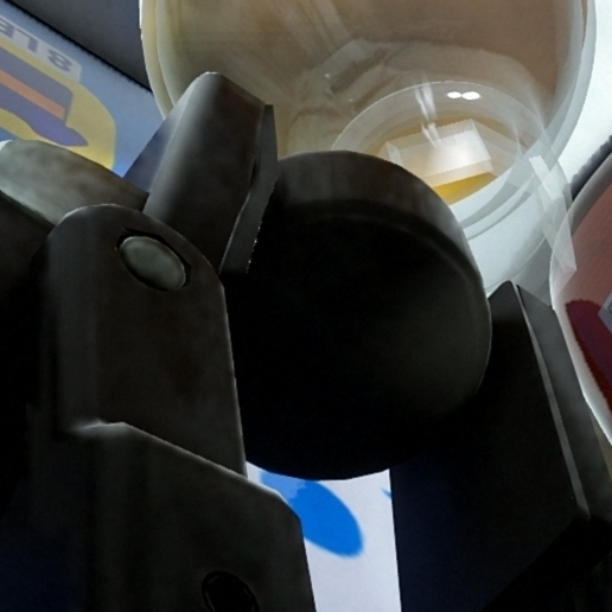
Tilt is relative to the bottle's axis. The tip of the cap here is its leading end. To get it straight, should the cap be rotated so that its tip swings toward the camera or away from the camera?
Toward the camera
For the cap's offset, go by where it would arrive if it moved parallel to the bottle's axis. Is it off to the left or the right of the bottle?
left
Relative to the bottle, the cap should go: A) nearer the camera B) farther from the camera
B
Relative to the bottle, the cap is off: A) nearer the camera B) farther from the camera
A
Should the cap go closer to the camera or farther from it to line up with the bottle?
Farther
